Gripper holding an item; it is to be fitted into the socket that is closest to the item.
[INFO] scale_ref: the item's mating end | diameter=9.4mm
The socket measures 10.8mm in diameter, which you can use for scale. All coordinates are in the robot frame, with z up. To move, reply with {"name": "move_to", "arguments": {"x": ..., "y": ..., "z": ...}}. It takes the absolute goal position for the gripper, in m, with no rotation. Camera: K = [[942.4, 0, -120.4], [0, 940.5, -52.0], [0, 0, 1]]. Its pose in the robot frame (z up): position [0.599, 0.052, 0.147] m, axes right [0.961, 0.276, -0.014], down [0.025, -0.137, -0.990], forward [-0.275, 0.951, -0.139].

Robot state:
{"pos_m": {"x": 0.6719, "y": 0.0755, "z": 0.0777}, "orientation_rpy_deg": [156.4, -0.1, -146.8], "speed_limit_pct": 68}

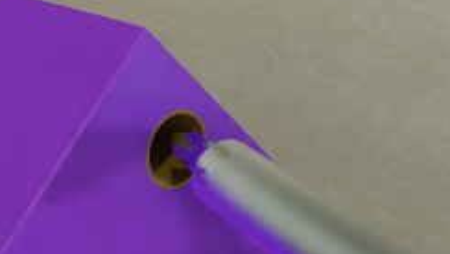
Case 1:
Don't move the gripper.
{"name": "move_to", "arguments": {"x": 0.6719, "y": 0.0755, "z": 0.0777}}
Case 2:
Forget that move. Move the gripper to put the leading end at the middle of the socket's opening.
{"name": "move_to", "arguments": {"x": 0.6725, "y": 0.0780, "z": 0.0751}}
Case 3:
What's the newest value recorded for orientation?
[156.4, -0.1, -146.8]
